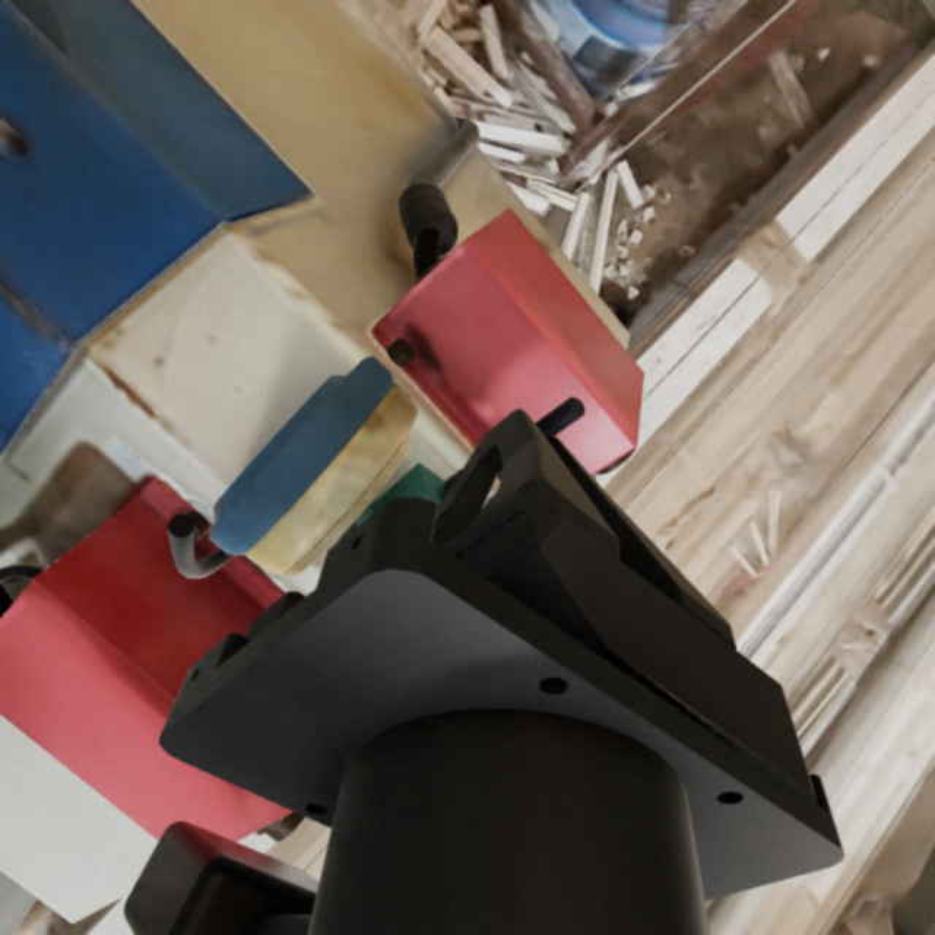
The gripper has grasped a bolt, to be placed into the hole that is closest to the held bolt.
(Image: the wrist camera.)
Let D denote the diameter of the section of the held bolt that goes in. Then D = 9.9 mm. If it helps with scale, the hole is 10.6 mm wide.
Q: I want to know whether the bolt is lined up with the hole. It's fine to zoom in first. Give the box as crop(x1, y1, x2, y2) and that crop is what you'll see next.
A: crop(370, 440, 520, 590)
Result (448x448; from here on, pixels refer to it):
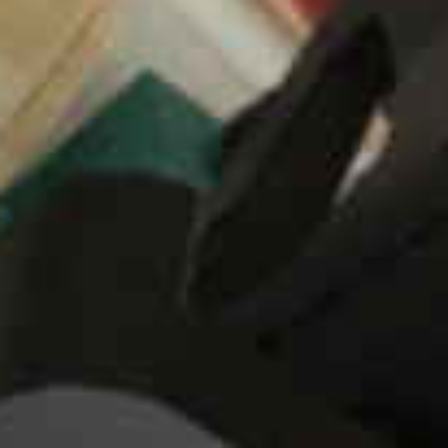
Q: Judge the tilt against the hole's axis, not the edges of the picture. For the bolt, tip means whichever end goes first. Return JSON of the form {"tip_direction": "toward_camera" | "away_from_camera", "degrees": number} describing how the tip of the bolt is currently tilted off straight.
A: {"tip_direction": "away_from_camera", "degrees": 17}
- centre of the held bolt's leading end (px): (258, 159)
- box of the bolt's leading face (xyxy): [219, 114, 296, 203]
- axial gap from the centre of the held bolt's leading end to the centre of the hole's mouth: 4 mm
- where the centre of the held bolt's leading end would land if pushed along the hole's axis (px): (231, 182)
